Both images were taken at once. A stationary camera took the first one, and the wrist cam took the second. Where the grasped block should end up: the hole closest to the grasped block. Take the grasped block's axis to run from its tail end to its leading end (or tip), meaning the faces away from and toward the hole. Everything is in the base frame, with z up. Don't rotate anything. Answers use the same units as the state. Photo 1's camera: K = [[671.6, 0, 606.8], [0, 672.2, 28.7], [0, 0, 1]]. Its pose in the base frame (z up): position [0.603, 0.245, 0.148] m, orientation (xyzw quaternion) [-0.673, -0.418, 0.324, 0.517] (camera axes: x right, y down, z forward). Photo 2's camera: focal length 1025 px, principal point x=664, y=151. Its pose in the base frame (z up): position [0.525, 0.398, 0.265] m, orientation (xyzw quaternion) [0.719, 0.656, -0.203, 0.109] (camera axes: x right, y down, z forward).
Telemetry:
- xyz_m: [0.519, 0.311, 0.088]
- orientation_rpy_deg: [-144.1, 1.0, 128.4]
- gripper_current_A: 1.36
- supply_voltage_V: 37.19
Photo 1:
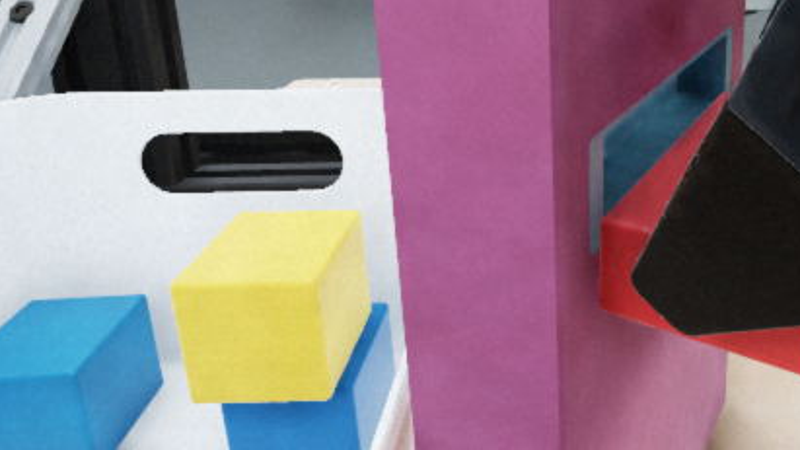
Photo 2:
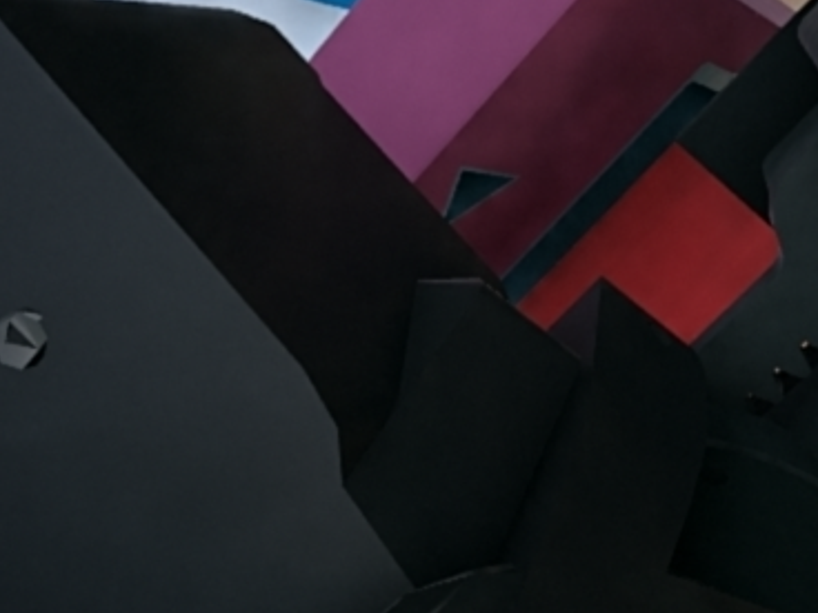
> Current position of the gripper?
[0.519, 0.311, 0.088]
